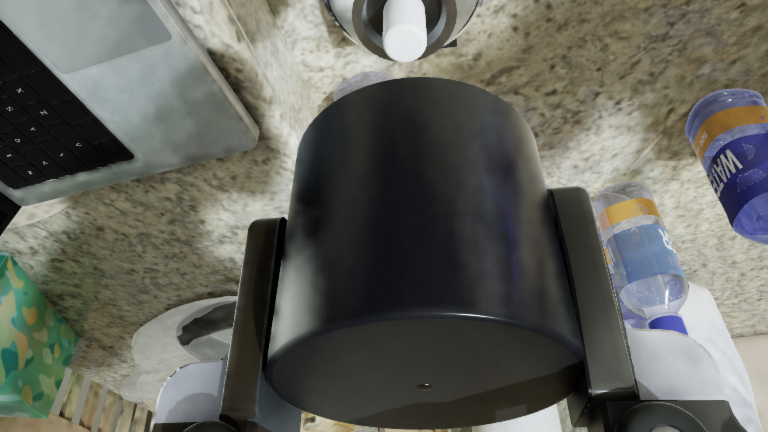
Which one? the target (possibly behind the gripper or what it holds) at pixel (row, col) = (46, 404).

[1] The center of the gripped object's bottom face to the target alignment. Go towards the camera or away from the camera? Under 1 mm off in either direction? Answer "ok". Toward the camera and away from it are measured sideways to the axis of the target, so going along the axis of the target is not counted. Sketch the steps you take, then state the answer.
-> Leading end at (415, 172), target at (404, 46)
Gap along the axis ≈ 45.4 mm
Pushed straight on, it lands at (411, 49)
Its miss has a component of 4.1 px away from the camera
Scale that way ≈ 3.23 px/mm
Offset = 4.1 / 3.23 = 1.3 mm
Answer: towards
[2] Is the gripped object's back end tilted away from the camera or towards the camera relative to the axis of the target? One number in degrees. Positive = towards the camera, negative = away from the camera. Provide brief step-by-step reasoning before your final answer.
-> Leading end at (415, 172)
30 mm back along its center line: (420, 295)
If it were straight, that would be at (419, 293)
The difference has a component of 2.0 px away from the camera
At about 2.78 px/mm, that's 2.0 / 2.78 = 0.7 mm
Its back end leans asin(0.7 / 30) = 1° that way, so its leading end points towards the camera
Answer: -1
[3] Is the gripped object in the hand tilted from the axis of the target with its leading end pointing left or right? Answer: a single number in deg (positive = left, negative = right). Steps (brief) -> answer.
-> Leading end at (415, 172)
30 mm back along its center line: (420, 295)
If it were straight, that would be at (419, 293)
The difference has a component of 0.7 px right
At about 5.52 px/mm, that's 0.7 / 5.52 = 0.1 mm
Its back end leans asin(0.1 / 30) = 0° that way
Answer: 0
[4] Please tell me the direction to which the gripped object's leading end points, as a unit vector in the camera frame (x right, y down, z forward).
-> [0.01, -0.80, 0.60]
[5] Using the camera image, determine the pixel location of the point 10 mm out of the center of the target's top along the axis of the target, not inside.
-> (404, 68)
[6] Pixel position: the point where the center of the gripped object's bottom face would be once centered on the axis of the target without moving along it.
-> (406, 168)
